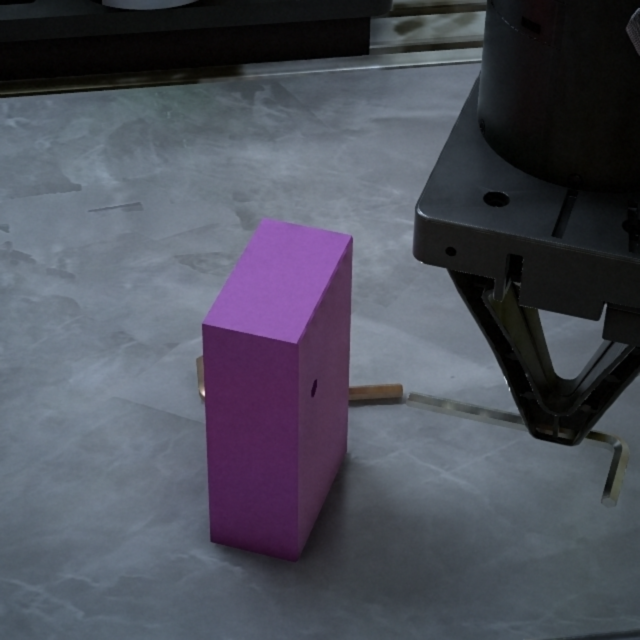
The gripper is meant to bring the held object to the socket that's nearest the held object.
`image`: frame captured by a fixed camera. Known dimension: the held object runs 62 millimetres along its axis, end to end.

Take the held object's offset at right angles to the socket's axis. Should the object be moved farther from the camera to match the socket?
Yes

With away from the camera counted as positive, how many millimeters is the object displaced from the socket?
-7.4 mm

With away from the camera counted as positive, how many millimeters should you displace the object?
7.4 mm

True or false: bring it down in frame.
True
